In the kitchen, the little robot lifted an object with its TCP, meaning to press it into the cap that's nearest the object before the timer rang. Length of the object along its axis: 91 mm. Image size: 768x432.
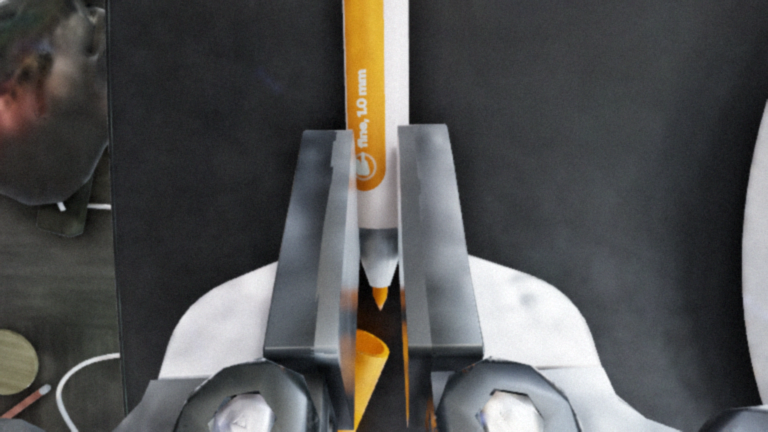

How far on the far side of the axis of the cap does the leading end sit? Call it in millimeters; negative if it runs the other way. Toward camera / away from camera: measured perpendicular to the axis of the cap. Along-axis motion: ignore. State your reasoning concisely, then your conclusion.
Leading end at (380, 311), cap at (364, 341)
Gap along the axis ≈ 7.8 mm
Pushed straight in, it lands at (364, 349)
Its miss has a component of 7.2 px nearer to the camera
Scale that way ≈ 2.23 px/mm
Offset = 7.2 / 2.23 = 3.2 mm
Answer: -3.2
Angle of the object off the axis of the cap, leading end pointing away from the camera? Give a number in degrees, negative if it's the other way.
4
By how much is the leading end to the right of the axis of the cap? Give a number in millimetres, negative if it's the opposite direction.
0.6
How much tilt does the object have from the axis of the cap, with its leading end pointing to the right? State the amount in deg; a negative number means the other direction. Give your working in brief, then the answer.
Leading end at (380, 311)
30 mm back along its center line: (377, 141)
If it were straight, that would be at (446, 154)
The difference has a component of 68.3 px to the left
At about 5.91 px/mm, that's 68.3 / 5.91 = 11.6 mm
Its tail end leans asin(11.6 / 30) = 23° that way, so its leading end points to the right
Answer: 23
